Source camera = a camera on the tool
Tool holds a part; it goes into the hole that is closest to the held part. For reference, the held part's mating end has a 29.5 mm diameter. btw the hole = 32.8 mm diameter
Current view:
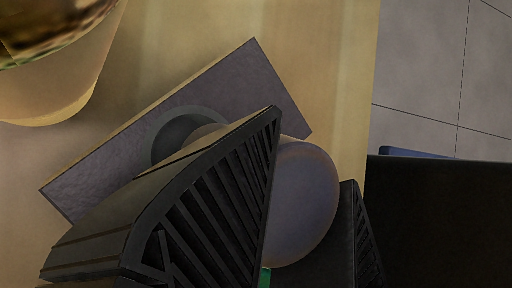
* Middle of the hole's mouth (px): (194, 156)
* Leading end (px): (213, 160)
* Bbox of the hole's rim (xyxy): [151, 113, 232, 198]
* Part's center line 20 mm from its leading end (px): (241, 177)
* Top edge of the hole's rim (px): (201, 114)
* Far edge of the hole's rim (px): (232, 162)
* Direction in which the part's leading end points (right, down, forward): [-0.52, -0.23, 0.82]
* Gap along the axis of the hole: 14.4 mm
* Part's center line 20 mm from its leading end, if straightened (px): (238, 163)
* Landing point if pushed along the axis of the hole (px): (200, 157)
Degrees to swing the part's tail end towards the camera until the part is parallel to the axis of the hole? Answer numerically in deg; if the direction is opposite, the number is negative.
6.6
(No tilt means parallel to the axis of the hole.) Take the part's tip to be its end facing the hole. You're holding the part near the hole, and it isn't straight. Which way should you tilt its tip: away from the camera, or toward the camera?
away
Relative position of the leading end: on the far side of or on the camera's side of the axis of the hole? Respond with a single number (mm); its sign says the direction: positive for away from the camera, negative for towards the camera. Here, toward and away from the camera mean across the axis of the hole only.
2.6
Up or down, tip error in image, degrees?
Up 11.7°
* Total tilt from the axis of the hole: 13.4°
